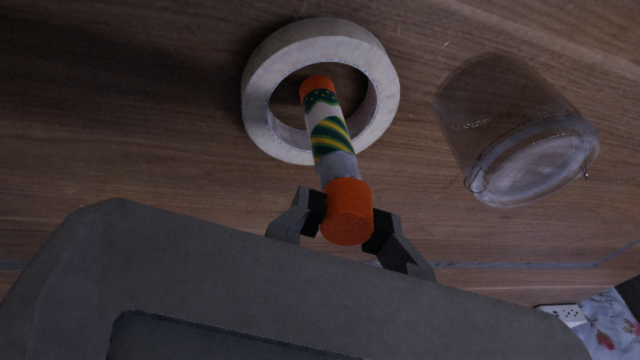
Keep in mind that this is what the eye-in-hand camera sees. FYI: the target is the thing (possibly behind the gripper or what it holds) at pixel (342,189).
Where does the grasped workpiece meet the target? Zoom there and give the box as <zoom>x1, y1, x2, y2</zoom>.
<zoom>270, 110, 410, 250</zoom>
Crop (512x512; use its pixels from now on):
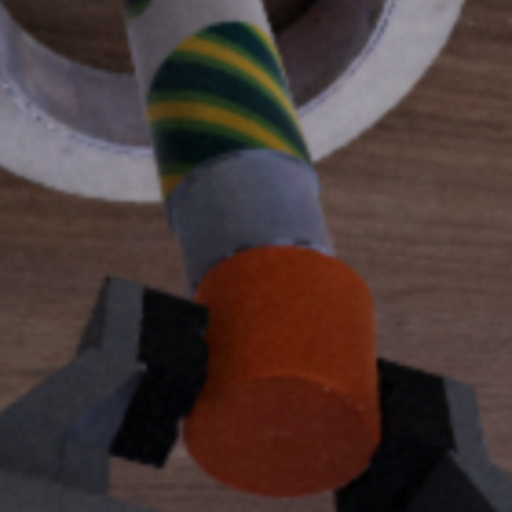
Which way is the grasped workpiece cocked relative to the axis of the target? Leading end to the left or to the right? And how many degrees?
12 degrees right
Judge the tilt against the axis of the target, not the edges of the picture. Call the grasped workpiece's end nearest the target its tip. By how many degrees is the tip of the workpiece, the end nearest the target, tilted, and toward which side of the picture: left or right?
12° to the right
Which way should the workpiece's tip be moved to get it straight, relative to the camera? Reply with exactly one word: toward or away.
toward
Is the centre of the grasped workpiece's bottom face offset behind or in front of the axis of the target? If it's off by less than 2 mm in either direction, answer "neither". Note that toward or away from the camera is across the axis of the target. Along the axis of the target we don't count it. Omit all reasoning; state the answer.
In front
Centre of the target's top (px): (266, 291)
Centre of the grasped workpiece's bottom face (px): (282, 311)
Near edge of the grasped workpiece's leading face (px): (268, 245)
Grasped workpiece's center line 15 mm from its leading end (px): (280, 389)
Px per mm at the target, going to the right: 6.3
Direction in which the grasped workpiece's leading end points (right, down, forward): [0.07, -0.68, 0.73]
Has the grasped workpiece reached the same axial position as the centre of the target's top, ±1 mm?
No
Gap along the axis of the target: 12.8 mm
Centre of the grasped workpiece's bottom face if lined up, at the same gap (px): (283, 356)
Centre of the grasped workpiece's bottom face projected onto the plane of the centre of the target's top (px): (264, 245)
